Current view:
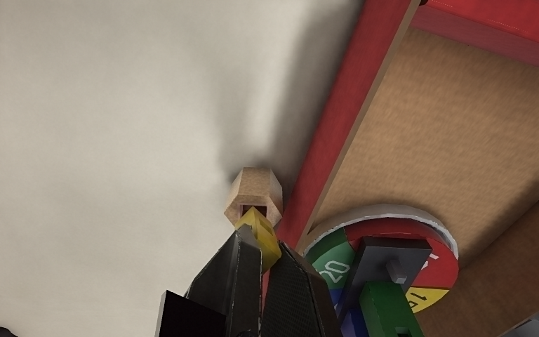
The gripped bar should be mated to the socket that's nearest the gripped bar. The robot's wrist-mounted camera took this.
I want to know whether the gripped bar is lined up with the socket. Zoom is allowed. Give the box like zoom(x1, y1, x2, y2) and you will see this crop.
zoom(210, 170, 310, 270)
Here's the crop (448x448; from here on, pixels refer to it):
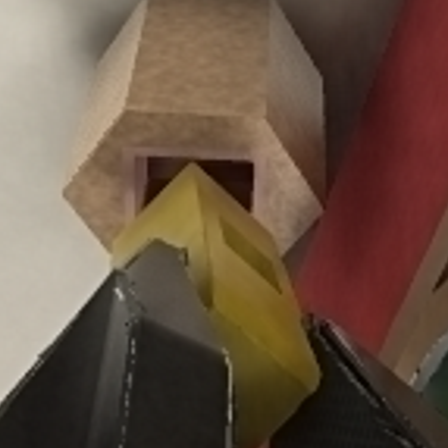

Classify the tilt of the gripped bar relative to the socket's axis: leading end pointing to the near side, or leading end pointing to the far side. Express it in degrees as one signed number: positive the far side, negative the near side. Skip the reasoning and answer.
26

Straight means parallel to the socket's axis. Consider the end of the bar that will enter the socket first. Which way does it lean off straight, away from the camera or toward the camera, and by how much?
Away from the camera, 26°

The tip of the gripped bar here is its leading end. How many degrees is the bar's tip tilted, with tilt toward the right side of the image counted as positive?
-5°

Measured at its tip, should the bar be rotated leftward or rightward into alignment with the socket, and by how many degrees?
Rightward, 5°

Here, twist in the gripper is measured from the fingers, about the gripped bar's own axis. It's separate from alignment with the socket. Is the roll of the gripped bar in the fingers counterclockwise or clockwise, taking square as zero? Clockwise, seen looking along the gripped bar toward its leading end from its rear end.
clockwise
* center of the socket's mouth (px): (193, 203)
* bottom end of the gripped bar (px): (193, 239)
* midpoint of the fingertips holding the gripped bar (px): (234, 299)
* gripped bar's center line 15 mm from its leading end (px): (200, 288)
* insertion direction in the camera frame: [0.03, -0.53, 0.85]
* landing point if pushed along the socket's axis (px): (197, 204)
